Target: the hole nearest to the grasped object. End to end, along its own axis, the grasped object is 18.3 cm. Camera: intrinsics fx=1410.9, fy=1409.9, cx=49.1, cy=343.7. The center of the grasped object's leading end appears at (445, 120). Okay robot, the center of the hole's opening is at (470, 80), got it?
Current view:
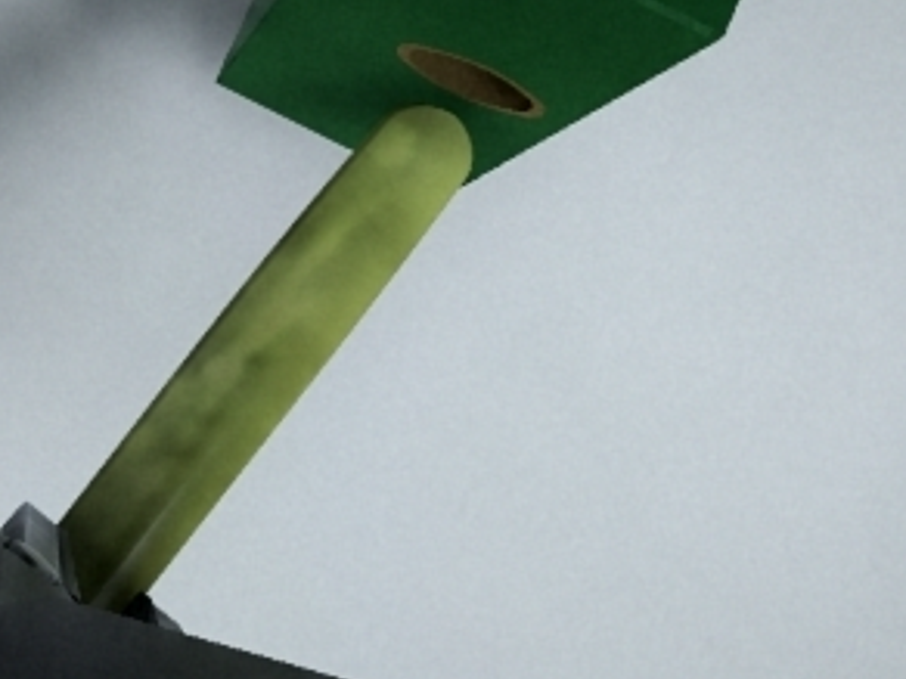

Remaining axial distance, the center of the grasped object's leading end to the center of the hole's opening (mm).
2.9 mm

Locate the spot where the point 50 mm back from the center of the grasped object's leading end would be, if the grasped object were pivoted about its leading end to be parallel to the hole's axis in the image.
(287, 485)

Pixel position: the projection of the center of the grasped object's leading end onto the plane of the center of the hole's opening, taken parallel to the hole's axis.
(454, 100)

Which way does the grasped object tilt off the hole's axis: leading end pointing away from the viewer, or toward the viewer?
Toward

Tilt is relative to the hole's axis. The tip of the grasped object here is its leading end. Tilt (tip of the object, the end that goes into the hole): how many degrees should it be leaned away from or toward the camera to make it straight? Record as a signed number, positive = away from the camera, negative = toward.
2°

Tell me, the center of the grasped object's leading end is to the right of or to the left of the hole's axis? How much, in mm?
Left, 0.8 mm

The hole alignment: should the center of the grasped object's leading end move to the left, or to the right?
Right

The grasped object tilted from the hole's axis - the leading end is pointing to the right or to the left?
Right

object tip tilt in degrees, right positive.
14

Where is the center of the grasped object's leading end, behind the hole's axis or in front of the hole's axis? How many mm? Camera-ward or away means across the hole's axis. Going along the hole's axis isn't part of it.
Behind, 6.8 mm

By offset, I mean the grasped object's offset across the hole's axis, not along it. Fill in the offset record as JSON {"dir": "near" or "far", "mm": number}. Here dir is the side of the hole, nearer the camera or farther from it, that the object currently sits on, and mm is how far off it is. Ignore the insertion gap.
{"dir": "far", "mm": 6.8}
